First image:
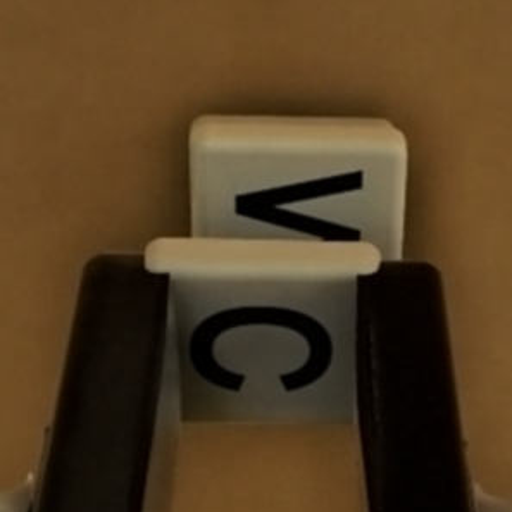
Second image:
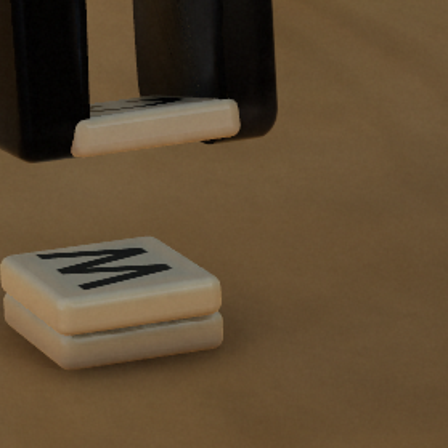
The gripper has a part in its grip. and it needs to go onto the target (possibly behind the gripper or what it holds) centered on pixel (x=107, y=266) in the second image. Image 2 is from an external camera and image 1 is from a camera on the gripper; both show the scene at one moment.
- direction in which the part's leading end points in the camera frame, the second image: [0.12, 0.99, 0.01]

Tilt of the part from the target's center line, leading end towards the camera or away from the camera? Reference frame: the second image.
towards
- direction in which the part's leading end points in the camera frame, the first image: [-0.05, -0.70, 0.71]
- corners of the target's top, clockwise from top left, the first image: [192, 141], [409, 145], [399, 322], [197, 319]
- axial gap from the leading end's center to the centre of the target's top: 13.4 mm

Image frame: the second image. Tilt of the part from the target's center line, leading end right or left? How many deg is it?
4° right

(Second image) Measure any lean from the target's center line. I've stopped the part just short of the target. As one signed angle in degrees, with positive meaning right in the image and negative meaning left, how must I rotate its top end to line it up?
4°
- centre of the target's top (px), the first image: [300, 235]
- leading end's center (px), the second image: [129, 143]
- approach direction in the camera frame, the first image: [-0.05, -0.56, 0.83]
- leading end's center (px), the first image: [262, 317]
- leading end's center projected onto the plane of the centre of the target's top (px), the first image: [266, 233]

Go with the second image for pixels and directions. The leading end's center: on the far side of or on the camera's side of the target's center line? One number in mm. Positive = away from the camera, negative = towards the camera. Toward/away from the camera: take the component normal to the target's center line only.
1.0

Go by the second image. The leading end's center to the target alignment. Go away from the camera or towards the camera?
towards

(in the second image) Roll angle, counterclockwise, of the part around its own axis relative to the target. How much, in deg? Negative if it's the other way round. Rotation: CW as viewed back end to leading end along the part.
-1
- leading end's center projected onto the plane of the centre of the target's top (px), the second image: [134, 262]

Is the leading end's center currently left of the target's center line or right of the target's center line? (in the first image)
left

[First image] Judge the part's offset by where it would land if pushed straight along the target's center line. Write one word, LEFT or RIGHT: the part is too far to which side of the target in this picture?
LEFT
